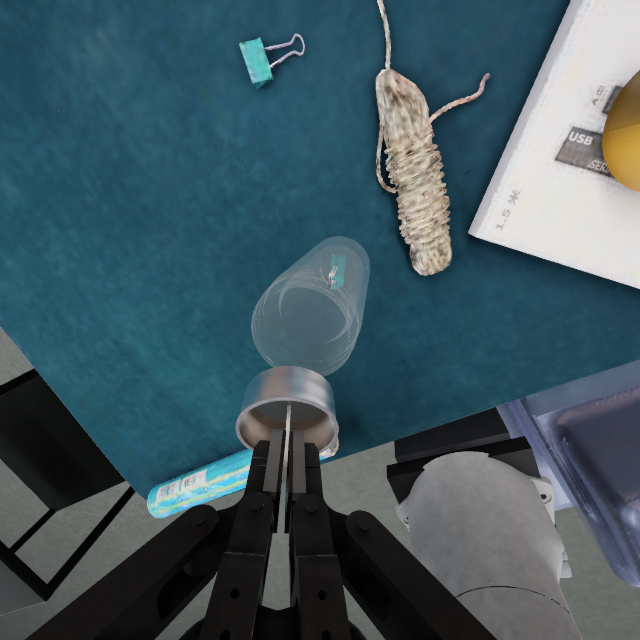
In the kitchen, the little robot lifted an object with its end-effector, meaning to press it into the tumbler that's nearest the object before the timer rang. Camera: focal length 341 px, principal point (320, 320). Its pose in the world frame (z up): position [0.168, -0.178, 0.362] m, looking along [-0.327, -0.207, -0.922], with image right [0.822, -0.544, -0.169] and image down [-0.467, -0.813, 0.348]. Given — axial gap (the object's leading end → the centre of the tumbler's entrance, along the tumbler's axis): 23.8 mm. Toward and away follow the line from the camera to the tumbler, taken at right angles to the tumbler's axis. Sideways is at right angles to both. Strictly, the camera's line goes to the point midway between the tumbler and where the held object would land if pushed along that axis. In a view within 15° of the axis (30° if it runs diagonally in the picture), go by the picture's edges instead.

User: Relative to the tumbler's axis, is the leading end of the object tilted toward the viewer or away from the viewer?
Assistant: Toward

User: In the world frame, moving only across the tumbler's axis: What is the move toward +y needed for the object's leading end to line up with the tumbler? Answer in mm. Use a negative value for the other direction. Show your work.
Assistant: Move to the right ≈ -10.2 mm, along [0.52, -0.85, 0.00]
Move away from the viewer ≈ -26.0 mm, along [-0.85, -0.52, 0.00]
y: -10.2 × -0.85 + -26.0 × -0.52 = 22.2 mm
Final answer: 22.2

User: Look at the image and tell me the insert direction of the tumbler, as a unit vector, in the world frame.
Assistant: [0.00, 0.00, -1.00]

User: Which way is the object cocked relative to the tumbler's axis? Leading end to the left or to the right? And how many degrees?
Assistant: Left, 16 degrees

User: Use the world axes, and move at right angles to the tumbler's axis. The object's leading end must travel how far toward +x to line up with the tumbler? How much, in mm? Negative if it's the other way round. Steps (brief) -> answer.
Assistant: Move to the right ≈ -10.2 mm, along [0.52, -0.85, 0.00]
Move away from the viewer ≈ -26.0 mm, along [-0.85, -0.52, 0.00]
x: -10.2 × 0.52 + -26.0 × -0.85 = 16.8 mm
Final answer: 16.8

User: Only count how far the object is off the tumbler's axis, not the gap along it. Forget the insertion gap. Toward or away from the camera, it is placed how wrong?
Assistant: Too far away from the camera

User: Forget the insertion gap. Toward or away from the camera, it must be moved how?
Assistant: Toward the camera

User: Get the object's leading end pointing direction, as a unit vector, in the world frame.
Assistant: [0.01, 0.33, -0.94]

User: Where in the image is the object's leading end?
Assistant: (289, 397)

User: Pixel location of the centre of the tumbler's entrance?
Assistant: (301, 333)

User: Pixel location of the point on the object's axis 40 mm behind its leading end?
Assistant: (285, 467)

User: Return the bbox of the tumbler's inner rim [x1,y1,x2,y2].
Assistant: [256, 287, 348, 374]

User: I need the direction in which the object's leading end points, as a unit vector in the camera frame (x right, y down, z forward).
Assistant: [-0.02, -0.60, 0.80]

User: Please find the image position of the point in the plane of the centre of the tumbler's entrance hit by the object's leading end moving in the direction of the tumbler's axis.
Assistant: (299, 375)

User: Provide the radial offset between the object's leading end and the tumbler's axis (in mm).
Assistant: 28.0 mm
